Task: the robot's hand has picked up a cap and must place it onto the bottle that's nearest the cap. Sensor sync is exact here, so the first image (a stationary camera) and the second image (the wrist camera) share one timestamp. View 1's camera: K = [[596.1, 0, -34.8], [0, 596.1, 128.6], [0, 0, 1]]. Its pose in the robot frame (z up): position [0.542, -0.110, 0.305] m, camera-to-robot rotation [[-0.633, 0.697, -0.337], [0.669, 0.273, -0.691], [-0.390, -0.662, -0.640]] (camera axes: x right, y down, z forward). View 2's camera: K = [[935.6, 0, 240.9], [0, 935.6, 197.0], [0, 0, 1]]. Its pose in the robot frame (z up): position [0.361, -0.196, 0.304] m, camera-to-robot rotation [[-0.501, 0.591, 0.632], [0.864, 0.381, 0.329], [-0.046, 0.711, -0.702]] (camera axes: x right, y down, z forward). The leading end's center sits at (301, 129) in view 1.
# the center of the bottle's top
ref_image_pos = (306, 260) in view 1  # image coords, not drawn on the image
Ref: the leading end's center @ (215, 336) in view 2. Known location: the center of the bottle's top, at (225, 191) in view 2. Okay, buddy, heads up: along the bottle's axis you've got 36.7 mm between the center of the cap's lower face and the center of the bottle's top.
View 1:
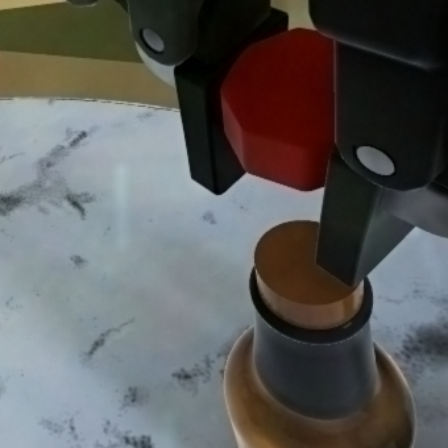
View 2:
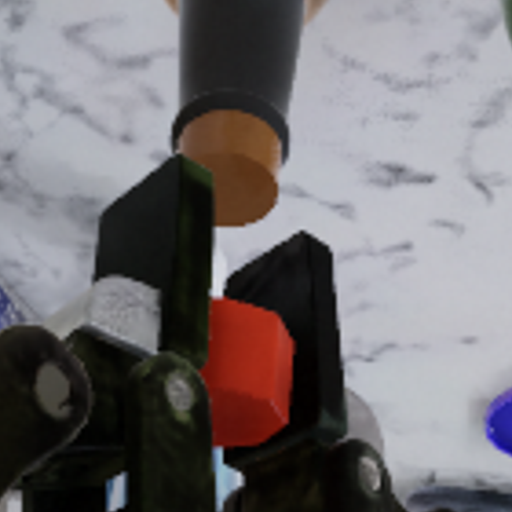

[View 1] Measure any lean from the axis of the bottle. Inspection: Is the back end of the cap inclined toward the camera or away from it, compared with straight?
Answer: The back end is inclined 8° toward the camera.
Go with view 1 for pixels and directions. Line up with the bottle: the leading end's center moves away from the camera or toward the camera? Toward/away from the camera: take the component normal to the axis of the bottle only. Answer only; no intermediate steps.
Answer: Toward
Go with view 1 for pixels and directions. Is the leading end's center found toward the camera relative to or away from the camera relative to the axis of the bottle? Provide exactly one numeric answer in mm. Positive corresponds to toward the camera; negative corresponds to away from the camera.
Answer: -4.3
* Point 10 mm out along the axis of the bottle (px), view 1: (305, 234)
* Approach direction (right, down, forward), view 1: [0.39, 0.66, 0.64]
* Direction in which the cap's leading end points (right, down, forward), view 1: [0.41, 0.55, 0.72]
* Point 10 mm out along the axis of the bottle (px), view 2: (222, 230)
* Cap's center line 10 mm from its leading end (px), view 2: (212, 394)
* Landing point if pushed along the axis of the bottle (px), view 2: (228, 175)
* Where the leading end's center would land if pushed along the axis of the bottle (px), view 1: (306, 242)
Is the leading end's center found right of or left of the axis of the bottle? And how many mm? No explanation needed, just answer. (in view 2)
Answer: Right, 0.3 mm
